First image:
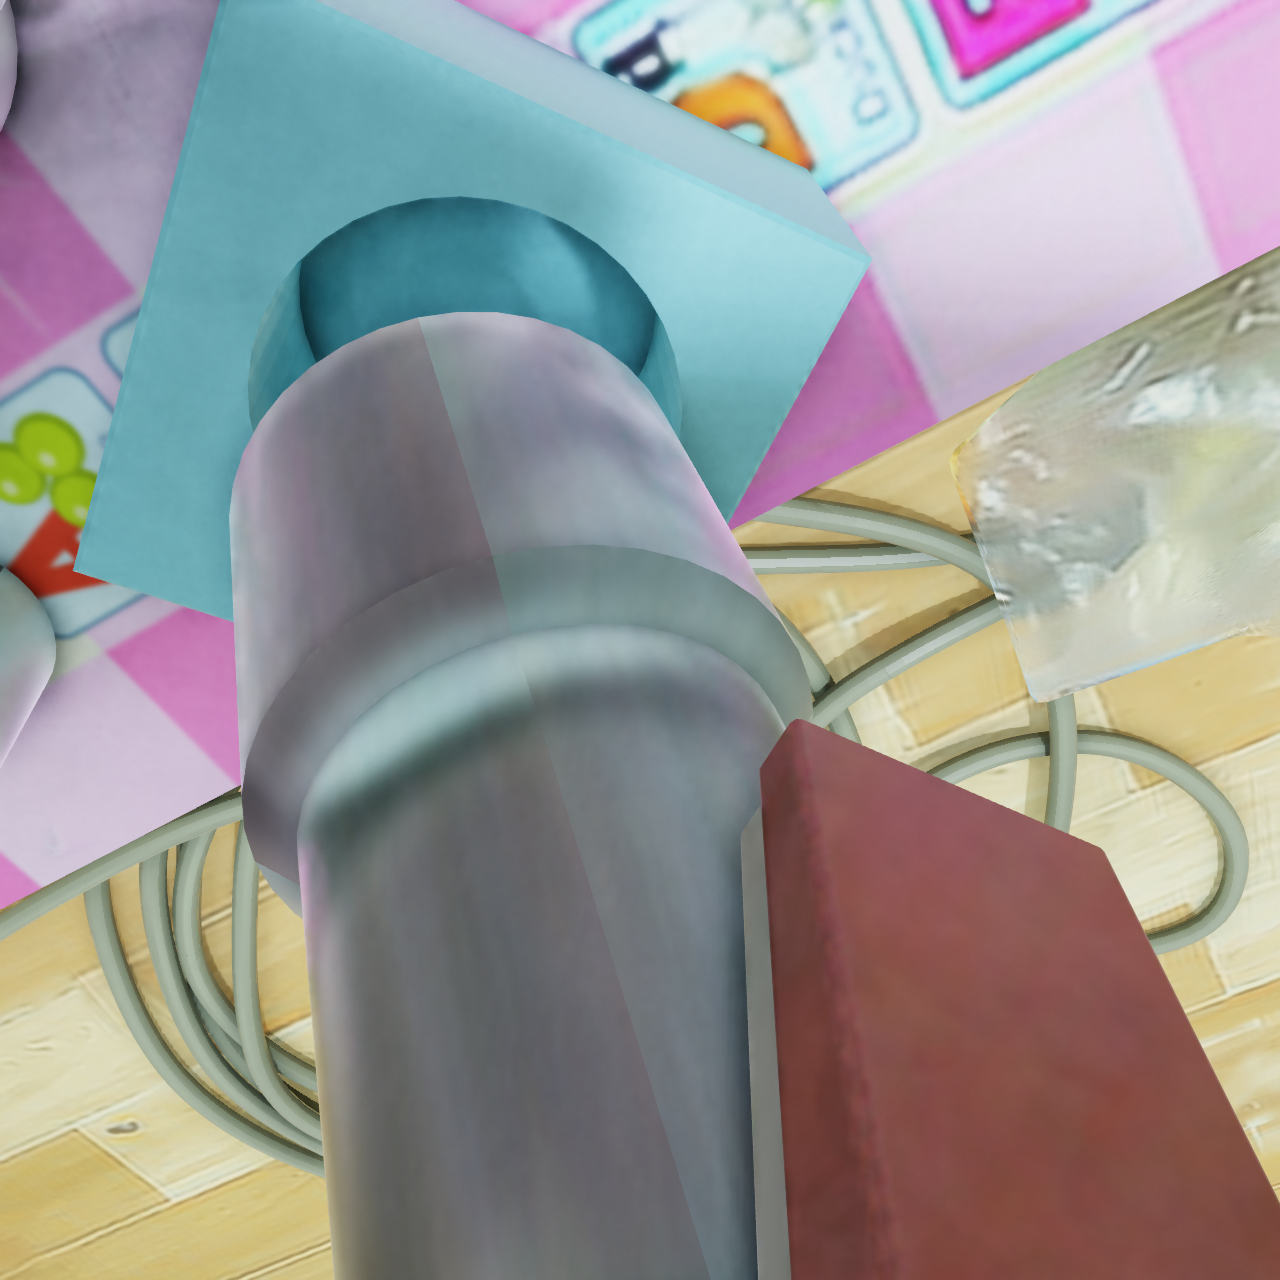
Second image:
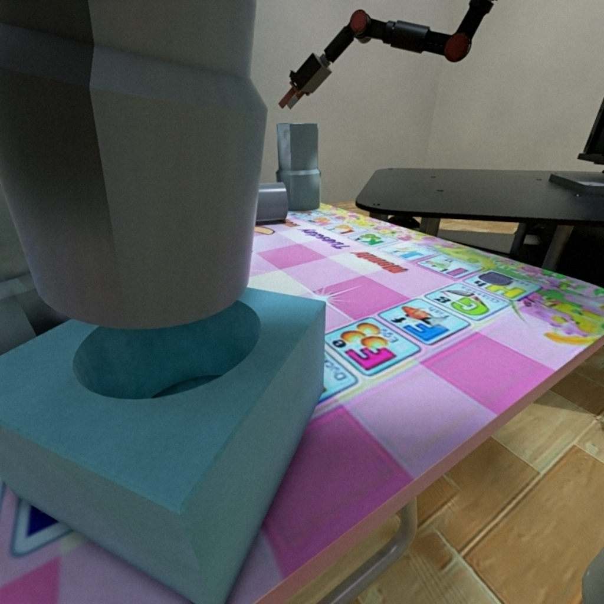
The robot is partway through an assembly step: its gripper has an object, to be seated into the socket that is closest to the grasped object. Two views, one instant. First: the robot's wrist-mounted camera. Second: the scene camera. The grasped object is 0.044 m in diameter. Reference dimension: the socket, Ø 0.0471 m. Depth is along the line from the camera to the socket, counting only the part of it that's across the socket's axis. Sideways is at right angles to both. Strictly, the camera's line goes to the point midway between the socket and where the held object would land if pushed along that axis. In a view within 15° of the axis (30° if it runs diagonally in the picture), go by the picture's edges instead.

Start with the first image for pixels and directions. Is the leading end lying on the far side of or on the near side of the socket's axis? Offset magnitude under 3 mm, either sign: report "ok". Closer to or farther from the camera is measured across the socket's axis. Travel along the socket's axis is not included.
ok

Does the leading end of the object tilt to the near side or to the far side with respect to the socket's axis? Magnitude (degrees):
near side, 4°
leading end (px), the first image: (465, 523)
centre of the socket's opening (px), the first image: (468, 416)
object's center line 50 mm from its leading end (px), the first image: (582, 920)
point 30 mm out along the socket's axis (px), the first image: (454, 549)
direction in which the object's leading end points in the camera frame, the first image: [-0.26, -0.61, 0.74]
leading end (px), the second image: (154, 267)
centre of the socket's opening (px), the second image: (174, 334)
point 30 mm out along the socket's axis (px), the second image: (146, 225)
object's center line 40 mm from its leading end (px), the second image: (136, 55)
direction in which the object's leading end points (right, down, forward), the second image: [-0.19, 0.81, 0.56]
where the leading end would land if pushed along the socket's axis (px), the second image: (173, 339)
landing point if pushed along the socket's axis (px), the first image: (474, 436)
